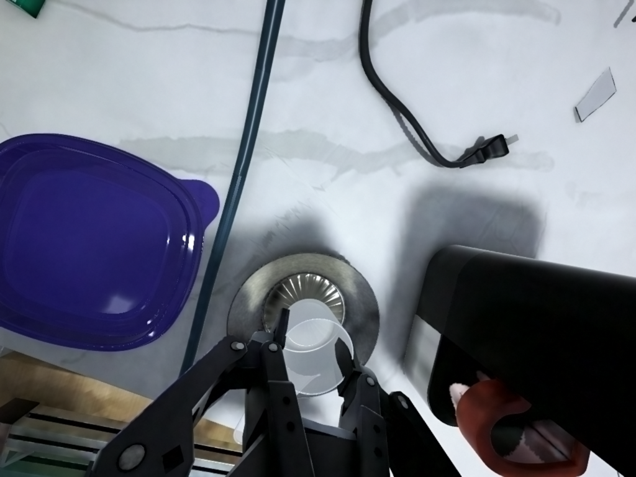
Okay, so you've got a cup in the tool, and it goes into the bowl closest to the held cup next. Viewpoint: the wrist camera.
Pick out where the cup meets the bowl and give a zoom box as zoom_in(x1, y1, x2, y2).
zoom_in(150, 170, 400, 420)
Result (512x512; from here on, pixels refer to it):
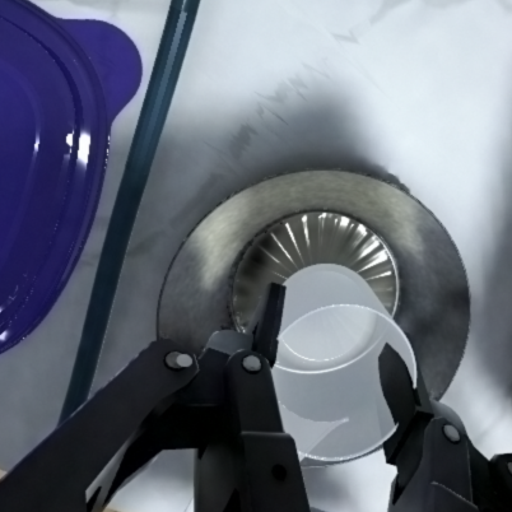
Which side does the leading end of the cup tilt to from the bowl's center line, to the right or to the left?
Left
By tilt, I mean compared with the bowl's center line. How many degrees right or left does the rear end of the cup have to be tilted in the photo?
2° left.
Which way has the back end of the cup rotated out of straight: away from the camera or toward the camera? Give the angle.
Toward the camera, 4°
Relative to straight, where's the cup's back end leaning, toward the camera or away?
It's leaning toward the camera.
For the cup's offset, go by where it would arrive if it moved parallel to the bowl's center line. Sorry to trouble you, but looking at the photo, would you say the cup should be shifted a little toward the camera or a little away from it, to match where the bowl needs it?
away
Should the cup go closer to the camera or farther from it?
Farther
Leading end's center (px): (323, 314)
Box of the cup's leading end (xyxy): [270, 262, 374, 366]
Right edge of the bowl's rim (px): (468, 295)
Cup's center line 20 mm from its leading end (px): (329, 338)
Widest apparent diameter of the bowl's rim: 313 px
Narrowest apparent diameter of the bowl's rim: 288 px
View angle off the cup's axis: 24°
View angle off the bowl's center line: 29°
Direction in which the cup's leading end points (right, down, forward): [-0.15, -0.03, 0.99]
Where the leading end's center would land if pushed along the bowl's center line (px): (322, 309)
